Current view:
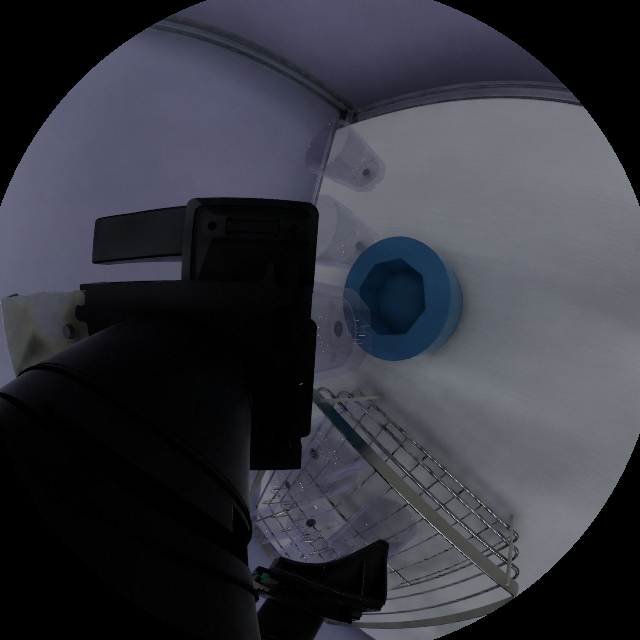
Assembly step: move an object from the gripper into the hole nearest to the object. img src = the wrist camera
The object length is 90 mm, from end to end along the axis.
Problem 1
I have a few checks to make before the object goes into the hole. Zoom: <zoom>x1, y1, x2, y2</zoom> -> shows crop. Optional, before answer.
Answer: <zoom>290, 260, 500, 470</zoom>
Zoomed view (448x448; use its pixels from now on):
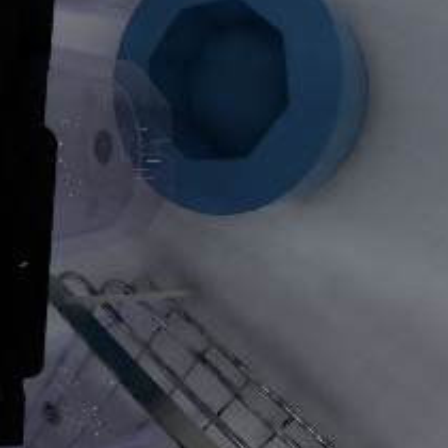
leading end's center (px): (119, 150)
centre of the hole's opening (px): (212, 79)
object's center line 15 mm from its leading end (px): (84, 151)
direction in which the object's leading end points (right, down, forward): [0.89, 0.00, 0.46]
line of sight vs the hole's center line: 31°
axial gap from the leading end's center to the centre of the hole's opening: 58.7 mm
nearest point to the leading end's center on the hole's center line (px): (131, 60)
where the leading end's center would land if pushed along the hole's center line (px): (202, 151)

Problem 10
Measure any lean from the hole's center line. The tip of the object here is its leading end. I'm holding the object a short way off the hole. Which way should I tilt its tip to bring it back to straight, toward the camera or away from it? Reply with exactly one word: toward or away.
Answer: away

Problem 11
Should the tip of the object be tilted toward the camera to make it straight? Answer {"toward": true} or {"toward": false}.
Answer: {"toward": false}

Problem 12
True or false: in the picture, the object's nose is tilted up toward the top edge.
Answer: True

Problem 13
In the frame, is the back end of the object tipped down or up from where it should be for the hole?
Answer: down
